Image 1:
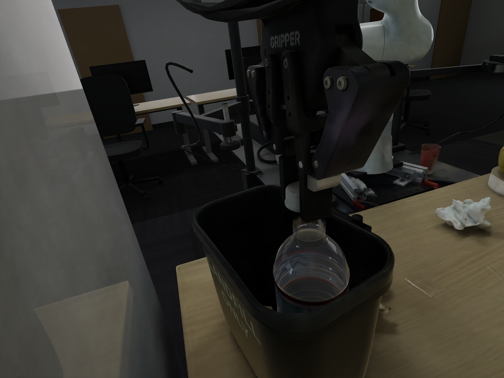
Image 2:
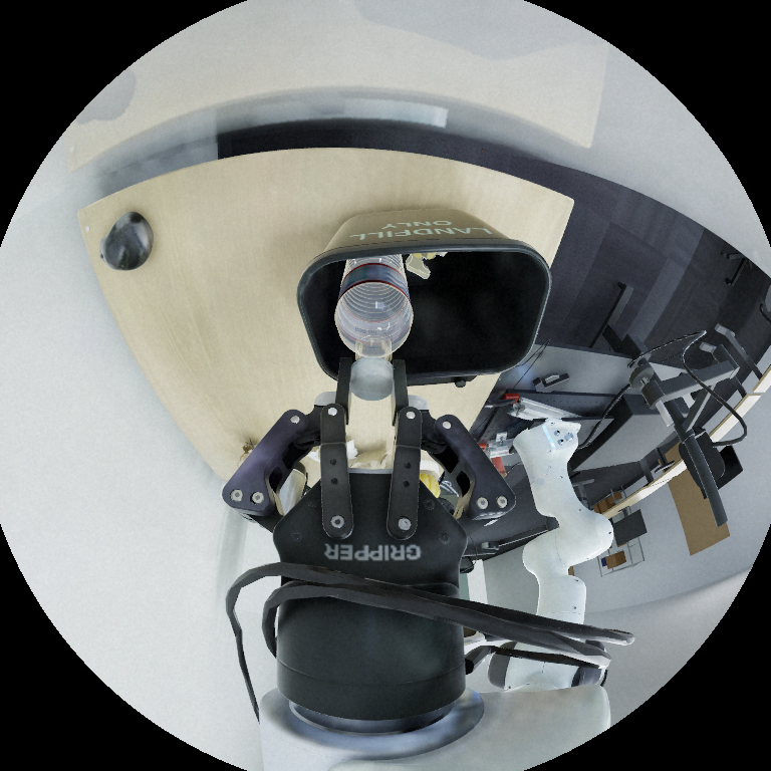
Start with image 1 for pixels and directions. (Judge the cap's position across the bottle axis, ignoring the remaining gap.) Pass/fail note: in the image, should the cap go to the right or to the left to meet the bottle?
To the right
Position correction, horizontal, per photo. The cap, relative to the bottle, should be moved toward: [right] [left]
Right
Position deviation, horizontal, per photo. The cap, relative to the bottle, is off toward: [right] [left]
Left
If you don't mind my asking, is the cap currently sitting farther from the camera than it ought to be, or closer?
closer
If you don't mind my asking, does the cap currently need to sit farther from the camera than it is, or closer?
farther
